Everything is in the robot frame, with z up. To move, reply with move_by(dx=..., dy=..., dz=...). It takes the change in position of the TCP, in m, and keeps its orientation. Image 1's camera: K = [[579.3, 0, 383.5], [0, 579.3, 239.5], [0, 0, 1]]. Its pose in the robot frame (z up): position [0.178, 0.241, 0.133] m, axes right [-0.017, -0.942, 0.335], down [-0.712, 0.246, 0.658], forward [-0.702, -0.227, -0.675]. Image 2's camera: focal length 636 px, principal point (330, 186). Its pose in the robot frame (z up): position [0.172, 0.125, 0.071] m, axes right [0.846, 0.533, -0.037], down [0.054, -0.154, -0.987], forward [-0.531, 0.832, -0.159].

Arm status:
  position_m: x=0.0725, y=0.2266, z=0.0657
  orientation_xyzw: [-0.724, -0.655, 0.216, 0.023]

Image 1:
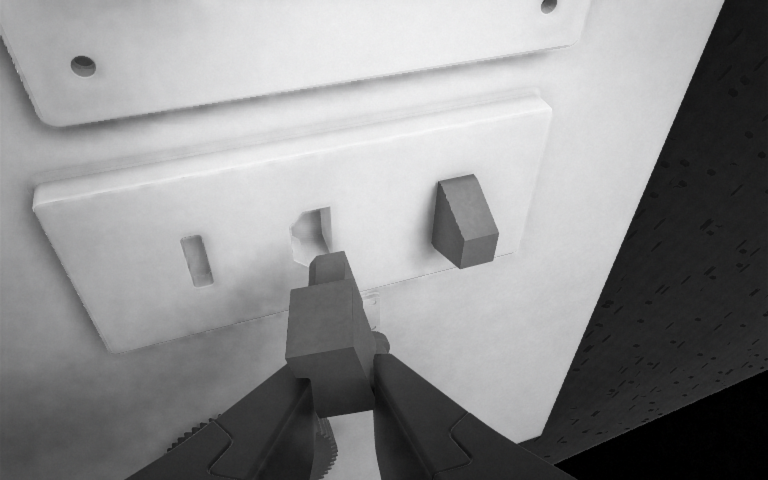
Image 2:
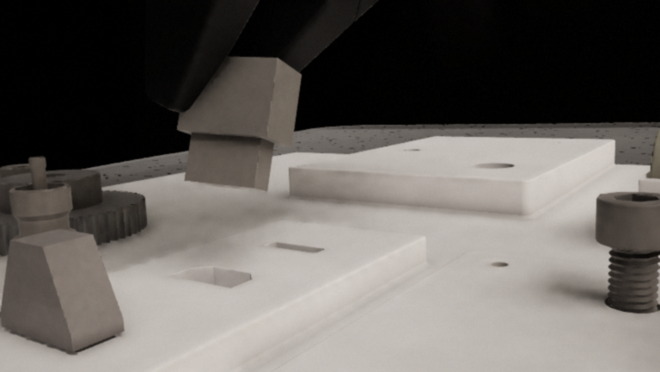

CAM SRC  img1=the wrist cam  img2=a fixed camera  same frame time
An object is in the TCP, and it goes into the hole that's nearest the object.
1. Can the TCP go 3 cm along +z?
move_by(dx=0.0000, dy=0.0000, dz=0.0300)
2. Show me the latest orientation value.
[-0.724, -0.655, 0.216, 0.023]
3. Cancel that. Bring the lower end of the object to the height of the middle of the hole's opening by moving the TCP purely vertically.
move_by(dx=0.0000, dy=0.0000, dz=-0.0201)
